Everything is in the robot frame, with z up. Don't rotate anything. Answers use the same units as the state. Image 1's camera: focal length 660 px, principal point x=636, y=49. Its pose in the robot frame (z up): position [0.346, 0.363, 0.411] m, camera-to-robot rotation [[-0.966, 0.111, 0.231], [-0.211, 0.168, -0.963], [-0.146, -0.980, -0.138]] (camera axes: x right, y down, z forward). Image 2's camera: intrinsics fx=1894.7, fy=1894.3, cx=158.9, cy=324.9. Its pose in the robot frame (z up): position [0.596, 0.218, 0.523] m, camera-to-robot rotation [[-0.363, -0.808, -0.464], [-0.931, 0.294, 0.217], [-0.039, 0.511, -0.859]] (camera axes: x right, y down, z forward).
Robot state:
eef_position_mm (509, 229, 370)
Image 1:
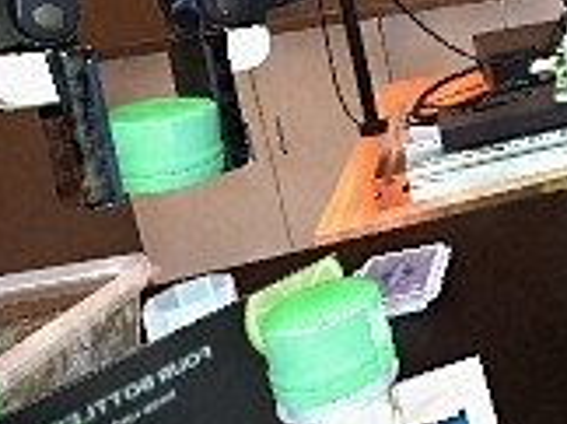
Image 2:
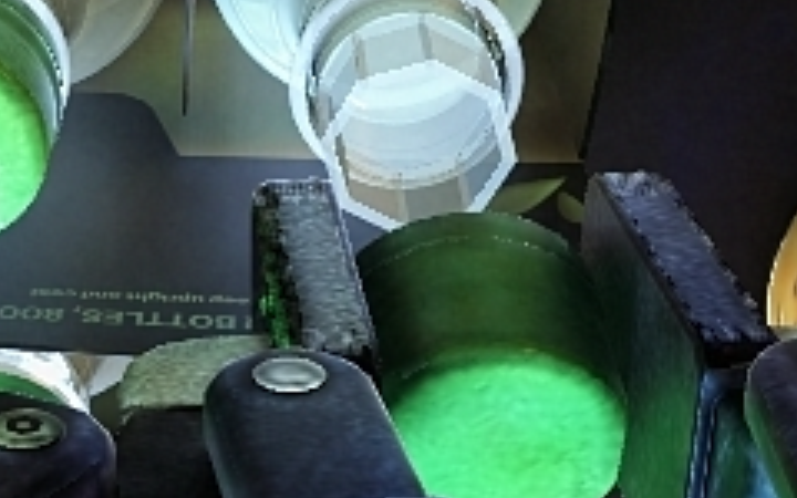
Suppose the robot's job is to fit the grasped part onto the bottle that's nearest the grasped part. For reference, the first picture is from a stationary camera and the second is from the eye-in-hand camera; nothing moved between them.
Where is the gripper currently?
(509, 229, 370)

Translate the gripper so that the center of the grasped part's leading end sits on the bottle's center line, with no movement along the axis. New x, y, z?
(511, 229, 370)
